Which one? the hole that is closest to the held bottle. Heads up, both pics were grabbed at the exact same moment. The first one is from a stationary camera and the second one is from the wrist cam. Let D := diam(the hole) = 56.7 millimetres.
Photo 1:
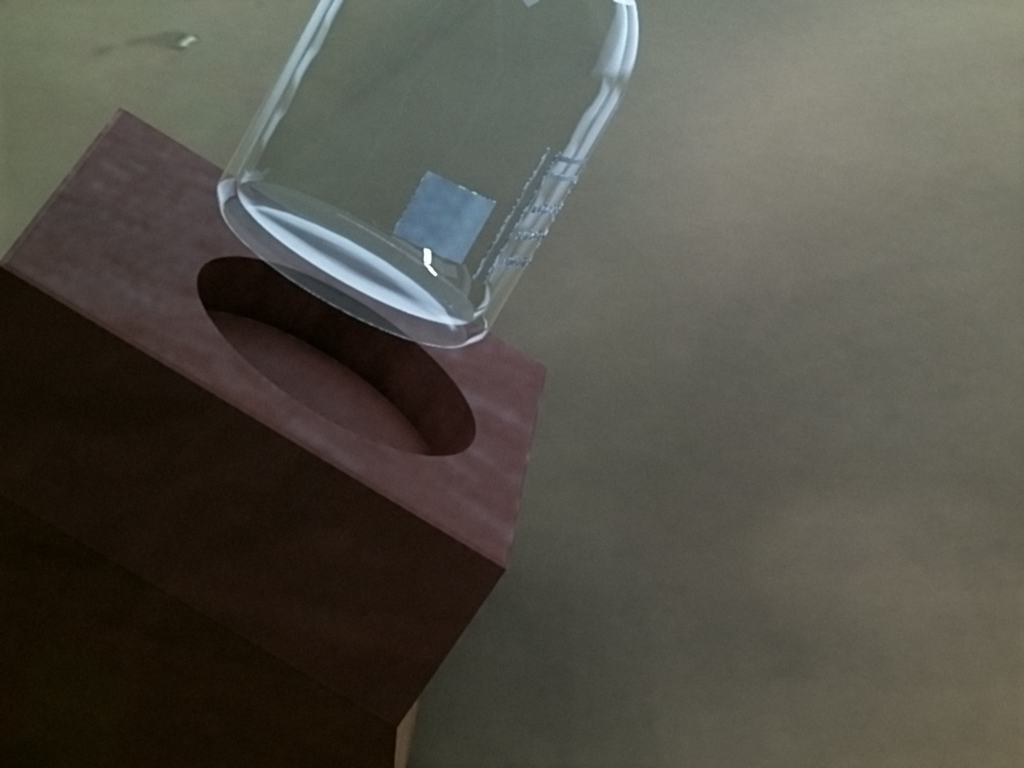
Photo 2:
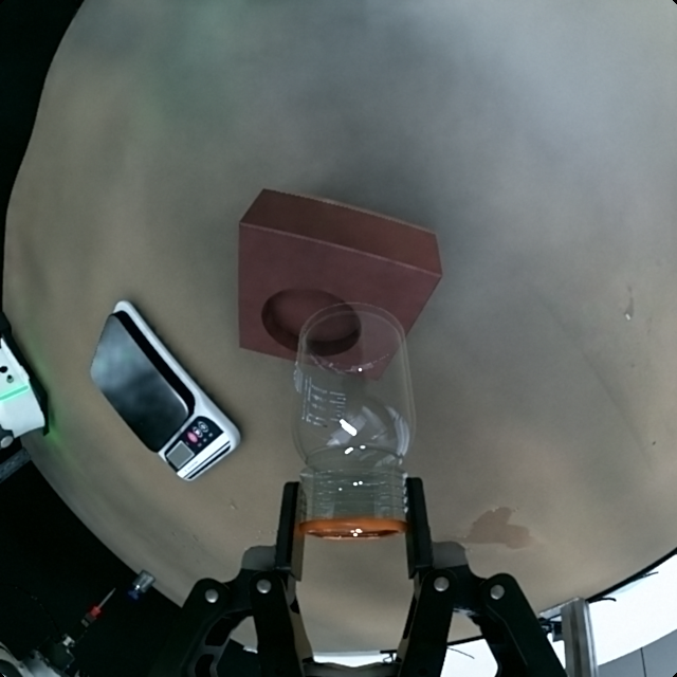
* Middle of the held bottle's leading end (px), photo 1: (344, 273)
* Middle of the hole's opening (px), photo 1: (338, 354)
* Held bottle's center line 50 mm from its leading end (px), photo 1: (478, 36)
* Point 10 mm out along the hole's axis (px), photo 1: (367, 309)
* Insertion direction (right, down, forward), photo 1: [-0.52, 0.78, 0.34]
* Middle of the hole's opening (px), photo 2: (310, 325)
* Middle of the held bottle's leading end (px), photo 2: (352, 337)
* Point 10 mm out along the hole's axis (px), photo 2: (307, 339)
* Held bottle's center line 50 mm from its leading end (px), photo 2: (353, 421)
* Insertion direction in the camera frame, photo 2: [0.13, -0.77, 0.63]
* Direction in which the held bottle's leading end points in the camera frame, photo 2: [0.01, -0.76, 0.65]
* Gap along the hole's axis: 5.2 mm
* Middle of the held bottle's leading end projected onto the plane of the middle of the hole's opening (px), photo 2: (353, 329)
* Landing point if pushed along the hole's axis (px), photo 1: (330, 295)
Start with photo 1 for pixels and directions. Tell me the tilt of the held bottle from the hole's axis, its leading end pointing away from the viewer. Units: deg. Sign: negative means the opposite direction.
-6.1
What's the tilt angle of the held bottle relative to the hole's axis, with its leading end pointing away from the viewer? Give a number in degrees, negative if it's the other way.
-6.1
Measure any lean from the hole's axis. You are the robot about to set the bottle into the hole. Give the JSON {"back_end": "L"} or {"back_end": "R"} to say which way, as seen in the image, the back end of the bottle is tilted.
{"back_end": "L"}
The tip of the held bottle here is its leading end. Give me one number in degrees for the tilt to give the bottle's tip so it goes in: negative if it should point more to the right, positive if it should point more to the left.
+2.9°
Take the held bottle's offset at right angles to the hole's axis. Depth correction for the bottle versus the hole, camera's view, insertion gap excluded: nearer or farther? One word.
nearer
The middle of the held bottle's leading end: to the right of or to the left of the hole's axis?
Left
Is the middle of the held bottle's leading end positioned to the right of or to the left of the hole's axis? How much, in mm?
Left, 6.9 mm
